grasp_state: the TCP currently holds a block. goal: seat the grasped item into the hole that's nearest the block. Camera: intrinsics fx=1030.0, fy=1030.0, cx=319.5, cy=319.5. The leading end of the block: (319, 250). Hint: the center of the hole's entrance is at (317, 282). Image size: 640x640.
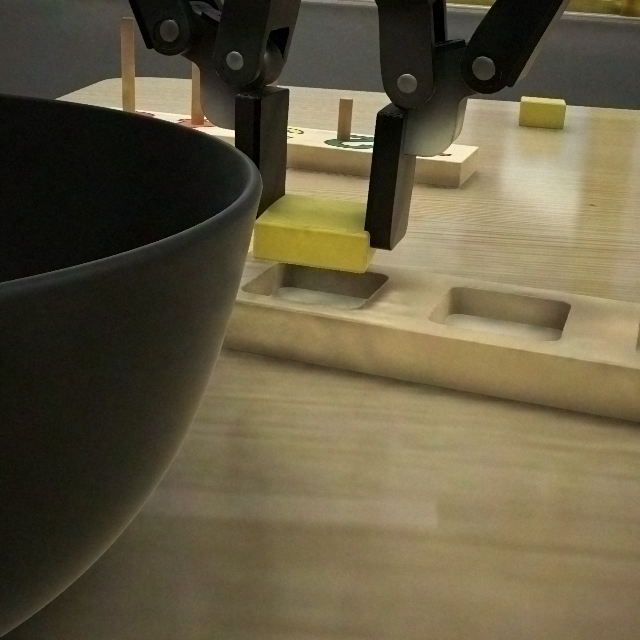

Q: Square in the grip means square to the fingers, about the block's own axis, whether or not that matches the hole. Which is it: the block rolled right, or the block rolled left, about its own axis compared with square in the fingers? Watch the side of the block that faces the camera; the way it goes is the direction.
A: Right
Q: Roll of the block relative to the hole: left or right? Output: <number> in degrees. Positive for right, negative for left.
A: +7
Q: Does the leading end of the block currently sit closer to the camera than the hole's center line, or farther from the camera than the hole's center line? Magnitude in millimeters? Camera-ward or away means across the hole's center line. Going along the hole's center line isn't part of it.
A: 0.3 mm closer
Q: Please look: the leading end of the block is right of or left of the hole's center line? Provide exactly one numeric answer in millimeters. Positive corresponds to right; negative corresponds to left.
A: 0.0
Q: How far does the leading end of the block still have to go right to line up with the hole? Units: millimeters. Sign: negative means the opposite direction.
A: 0.0
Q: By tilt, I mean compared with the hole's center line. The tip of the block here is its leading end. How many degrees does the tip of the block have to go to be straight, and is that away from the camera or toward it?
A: 3°, toward the camera
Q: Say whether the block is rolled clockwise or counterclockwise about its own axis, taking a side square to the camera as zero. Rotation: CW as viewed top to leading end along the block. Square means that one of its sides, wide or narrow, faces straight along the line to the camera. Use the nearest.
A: Clockwise
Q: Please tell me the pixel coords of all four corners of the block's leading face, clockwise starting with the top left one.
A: (279, 228), (382, 241), (365, 275), (251, 259)
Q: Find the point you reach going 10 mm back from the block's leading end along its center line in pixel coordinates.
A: (322, 215)
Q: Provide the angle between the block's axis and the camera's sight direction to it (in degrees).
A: 72
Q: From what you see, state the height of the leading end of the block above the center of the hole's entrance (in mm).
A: 9.4
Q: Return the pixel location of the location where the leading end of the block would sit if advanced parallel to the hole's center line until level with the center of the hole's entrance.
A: (317, 282)
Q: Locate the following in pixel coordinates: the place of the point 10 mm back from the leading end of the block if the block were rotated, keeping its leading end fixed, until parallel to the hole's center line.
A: (321, 214)
